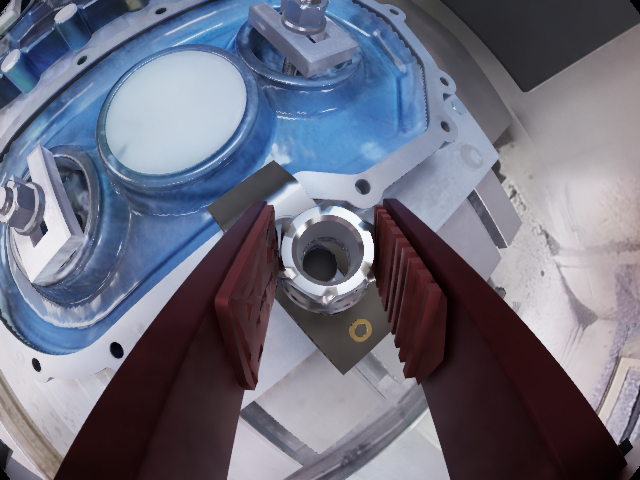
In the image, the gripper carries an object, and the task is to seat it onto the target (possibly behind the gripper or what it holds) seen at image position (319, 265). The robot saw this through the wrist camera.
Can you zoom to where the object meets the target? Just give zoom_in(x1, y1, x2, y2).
zoom_in(260, 200, 410, 350)
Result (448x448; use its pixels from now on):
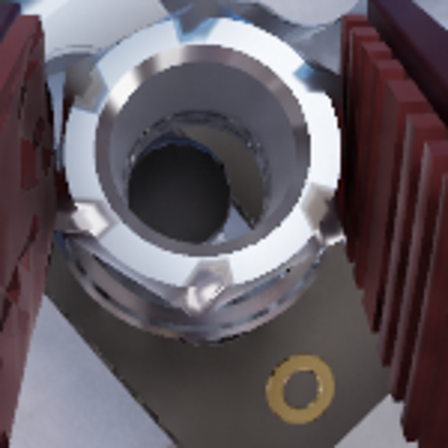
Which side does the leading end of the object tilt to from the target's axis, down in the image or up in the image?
down
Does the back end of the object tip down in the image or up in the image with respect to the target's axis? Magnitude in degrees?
up, 7°
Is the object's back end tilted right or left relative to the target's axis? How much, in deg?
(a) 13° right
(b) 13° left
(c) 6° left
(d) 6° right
b
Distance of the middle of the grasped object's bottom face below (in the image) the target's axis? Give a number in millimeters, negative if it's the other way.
0
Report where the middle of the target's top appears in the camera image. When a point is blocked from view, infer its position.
(178, 196)
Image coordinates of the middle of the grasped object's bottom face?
(195, 193)
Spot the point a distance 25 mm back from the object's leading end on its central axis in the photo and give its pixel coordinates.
(203, 147)
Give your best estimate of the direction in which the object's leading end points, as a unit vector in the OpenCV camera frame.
[0.00, 0.23, 0.97]
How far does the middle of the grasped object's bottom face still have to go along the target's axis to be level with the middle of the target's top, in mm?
Hard to tell when looking along the axis: probably 2 to 13 mm. A look from the side would help.
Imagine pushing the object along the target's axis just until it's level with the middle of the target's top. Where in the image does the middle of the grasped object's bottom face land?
(183, 194)
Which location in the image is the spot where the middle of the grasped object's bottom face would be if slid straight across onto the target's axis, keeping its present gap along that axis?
(191, 195)
